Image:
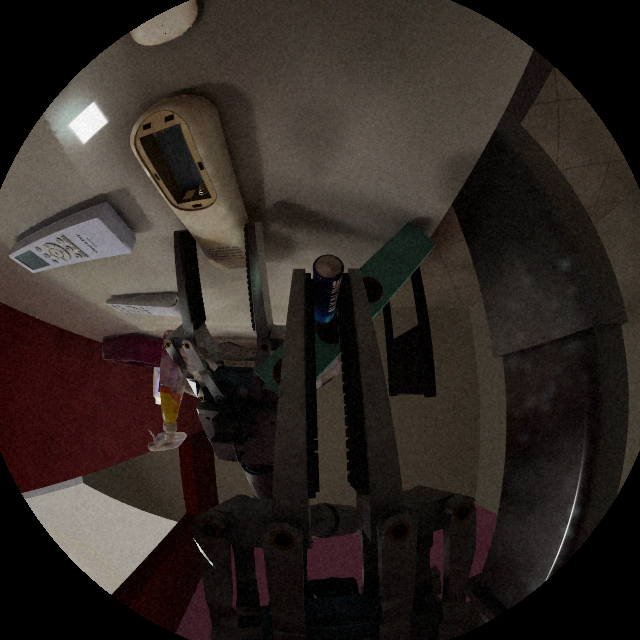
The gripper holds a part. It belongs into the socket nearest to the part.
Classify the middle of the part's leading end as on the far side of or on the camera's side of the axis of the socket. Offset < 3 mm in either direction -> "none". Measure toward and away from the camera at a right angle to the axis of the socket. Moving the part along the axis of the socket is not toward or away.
none
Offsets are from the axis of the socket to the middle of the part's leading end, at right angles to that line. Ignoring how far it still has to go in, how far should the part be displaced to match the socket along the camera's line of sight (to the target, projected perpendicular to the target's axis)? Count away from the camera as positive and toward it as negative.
-2.4 mm
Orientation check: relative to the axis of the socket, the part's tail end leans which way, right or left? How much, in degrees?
left, 1 deg
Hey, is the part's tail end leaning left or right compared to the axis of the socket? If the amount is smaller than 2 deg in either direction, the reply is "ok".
ok
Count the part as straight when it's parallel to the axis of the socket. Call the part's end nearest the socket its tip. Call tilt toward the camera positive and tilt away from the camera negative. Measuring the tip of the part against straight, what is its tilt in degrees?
+3°
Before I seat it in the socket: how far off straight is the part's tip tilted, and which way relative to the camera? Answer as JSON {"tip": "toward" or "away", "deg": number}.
{"tip": "toward", "deg": 3}
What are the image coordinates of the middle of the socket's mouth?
[331, 328]
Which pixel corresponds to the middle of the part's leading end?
[323, 313]
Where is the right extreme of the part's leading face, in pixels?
[333, 315]
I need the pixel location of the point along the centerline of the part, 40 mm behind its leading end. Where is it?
[328, 271]
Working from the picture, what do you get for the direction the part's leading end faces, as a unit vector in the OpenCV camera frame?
[-0.03, 0.33, 0.94]
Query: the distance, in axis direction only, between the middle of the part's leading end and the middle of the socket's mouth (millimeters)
15.8 mm
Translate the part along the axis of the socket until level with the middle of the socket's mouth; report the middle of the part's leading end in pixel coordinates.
[322, 322]
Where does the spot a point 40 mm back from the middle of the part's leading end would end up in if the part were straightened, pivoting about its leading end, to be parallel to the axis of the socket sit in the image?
[328, 276]
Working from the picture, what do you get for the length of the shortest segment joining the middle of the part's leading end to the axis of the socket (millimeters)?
6.2 mm
